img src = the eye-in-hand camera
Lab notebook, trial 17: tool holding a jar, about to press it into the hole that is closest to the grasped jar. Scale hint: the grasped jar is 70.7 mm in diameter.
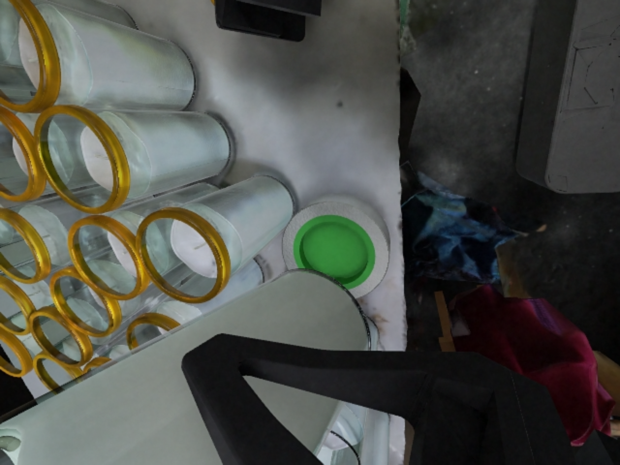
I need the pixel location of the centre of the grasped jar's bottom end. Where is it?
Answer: [310, 328]

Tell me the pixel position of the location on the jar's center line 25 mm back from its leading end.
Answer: [286, 351]

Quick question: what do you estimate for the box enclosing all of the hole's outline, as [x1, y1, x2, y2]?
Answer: [299, 221, 368, 285]

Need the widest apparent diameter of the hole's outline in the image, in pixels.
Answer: 70

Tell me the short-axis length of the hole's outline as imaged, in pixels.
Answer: 61

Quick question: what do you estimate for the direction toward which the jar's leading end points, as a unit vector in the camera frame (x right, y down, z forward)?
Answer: [0.48, -0.16, 0.86]

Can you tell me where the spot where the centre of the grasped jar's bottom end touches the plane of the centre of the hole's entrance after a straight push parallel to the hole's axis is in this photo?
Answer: [347, 240]

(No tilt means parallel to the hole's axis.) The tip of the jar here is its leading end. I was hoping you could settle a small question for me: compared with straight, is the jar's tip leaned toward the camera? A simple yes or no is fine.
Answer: No

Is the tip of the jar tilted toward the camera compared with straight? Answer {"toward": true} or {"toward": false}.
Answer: {"toward": false}

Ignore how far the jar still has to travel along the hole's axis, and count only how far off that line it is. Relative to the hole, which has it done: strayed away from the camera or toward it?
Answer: toward
